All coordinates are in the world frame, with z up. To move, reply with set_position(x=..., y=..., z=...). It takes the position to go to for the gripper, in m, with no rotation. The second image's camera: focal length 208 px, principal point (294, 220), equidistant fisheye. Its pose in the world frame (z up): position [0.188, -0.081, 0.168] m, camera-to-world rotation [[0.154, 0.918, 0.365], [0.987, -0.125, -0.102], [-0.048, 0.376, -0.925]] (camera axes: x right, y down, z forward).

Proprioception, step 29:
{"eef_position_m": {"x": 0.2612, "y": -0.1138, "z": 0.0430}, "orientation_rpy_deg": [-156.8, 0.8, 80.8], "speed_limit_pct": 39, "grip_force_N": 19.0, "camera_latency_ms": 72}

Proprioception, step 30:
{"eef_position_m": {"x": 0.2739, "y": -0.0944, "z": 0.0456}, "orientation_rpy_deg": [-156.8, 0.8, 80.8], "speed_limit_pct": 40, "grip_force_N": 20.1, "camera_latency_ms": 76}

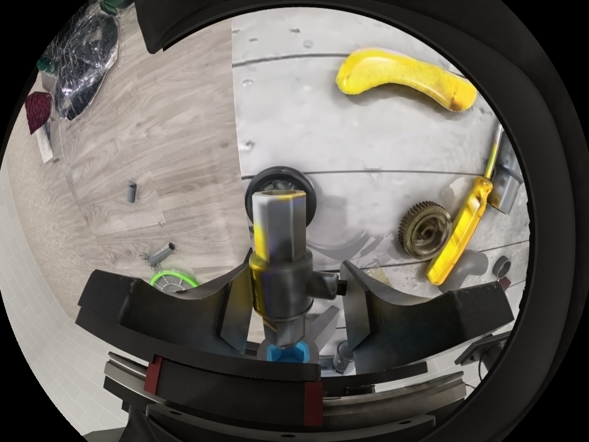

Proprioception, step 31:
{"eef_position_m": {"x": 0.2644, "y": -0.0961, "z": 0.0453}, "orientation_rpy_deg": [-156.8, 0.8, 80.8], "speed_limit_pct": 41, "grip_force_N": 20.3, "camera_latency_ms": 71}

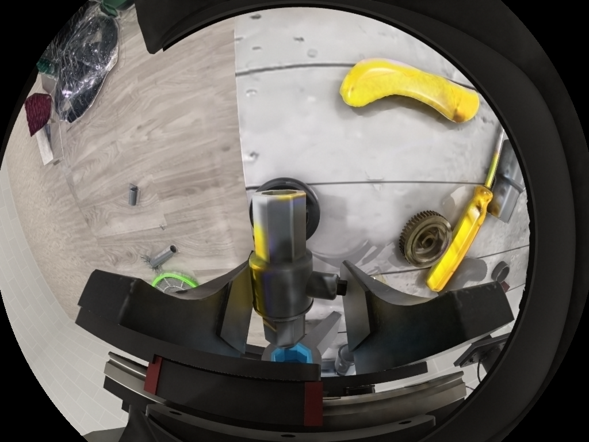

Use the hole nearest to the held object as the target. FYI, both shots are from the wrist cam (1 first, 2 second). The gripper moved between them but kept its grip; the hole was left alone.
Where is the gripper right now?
{"x": 0.2644, "y": -0.0961, "z": 0.0453}
